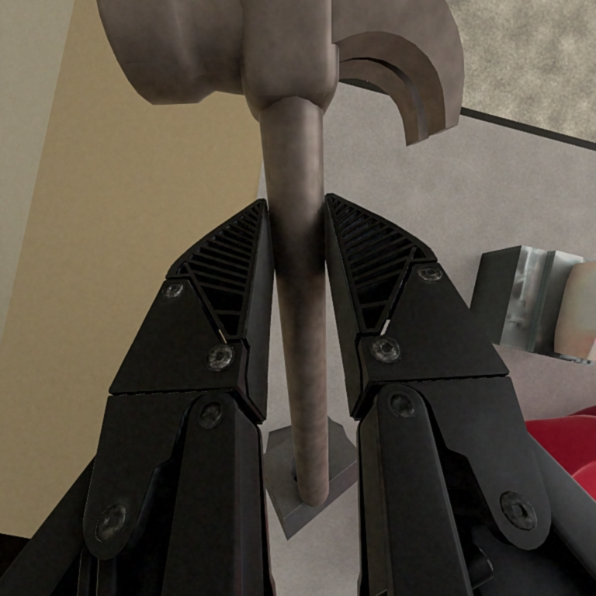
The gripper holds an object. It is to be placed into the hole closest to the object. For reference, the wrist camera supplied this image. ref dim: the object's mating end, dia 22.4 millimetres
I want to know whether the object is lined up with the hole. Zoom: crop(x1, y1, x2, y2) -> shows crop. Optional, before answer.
crop(210, 380, 380, 550)
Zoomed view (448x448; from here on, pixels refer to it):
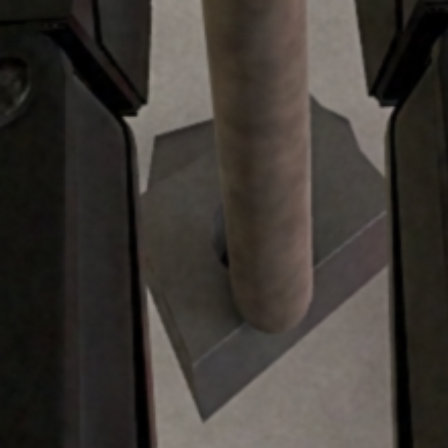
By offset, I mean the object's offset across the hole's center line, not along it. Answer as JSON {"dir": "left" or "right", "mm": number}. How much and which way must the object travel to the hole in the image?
{"dir": "left", "mm": 4.3}
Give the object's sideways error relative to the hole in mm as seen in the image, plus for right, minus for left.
+4.3 mm
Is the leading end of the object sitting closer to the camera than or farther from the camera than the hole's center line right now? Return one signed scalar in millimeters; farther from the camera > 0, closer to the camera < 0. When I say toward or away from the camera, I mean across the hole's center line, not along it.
-15.0
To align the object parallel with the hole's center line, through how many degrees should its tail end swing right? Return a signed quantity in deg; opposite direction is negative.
-1
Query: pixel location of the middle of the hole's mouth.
[251, 229]
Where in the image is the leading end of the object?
[271, 283]
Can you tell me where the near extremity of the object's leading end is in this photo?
[277, 334]
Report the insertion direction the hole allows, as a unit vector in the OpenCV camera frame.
[0.08, 0.93, 0.37]
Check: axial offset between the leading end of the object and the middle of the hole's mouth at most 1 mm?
yes
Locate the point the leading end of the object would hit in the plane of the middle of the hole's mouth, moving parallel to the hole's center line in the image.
[271, 285]
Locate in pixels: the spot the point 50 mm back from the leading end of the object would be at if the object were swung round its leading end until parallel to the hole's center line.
[260, 159]
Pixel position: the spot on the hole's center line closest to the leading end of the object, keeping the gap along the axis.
[250, 227]
